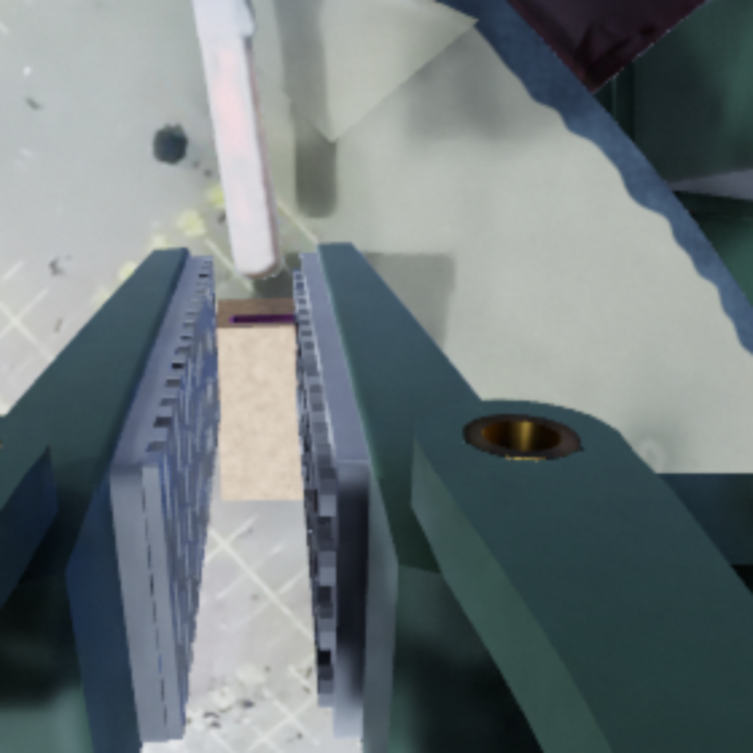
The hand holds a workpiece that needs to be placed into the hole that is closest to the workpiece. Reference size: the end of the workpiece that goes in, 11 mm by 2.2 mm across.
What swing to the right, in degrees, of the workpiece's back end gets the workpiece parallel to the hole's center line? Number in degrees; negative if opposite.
+6
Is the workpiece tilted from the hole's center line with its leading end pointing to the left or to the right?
right
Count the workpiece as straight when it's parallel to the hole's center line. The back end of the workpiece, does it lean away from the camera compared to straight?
Yes
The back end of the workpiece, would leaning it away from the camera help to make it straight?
No
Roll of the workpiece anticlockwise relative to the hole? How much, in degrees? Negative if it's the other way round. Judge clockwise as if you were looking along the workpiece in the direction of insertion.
+12
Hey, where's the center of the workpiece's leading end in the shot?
(261, 279)
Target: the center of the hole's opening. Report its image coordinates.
(264, 318)
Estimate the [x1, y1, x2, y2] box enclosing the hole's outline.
[232, 314, 295, 323]
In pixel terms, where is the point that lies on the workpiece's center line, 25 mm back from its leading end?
(245, 168)
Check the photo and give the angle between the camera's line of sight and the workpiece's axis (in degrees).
83 degrees
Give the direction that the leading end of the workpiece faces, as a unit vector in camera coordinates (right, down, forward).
[0.14, 0.92, 0.37]
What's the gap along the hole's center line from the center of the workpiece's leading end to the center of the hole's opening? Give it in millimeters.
9.2 mm
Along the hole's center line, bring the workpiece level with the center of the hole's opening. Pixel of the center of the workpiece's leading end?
(262, 318)
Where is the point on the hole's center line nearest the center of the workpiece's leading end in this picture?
(263, 279)
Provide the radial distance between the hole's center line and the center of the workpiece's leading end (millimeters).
0.3 mm
